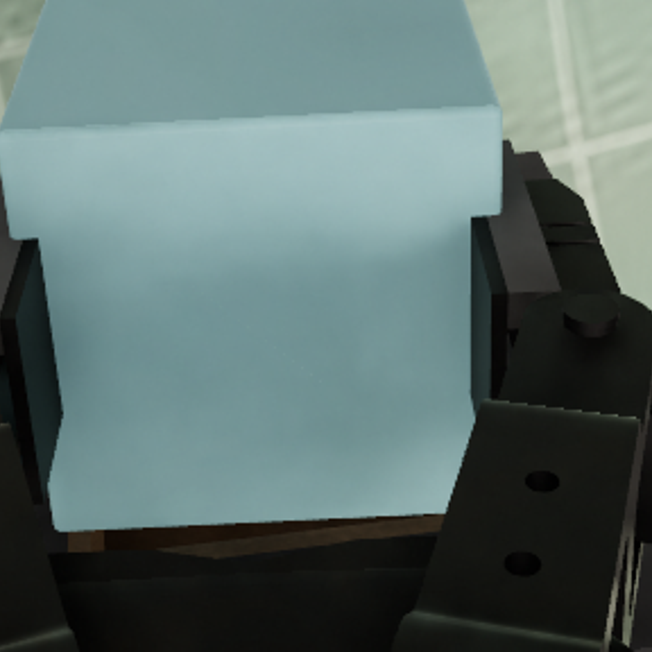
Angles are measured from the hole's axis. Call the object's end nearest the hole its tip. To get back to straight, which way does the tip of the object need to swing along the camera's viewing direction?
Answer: Away from the camera
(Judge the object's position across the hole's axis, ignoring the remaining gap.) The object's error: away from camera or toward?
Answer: Toward the camera.
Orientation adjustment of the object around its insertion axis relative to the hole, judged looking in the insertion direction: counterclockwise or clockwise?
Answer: counterclockwise
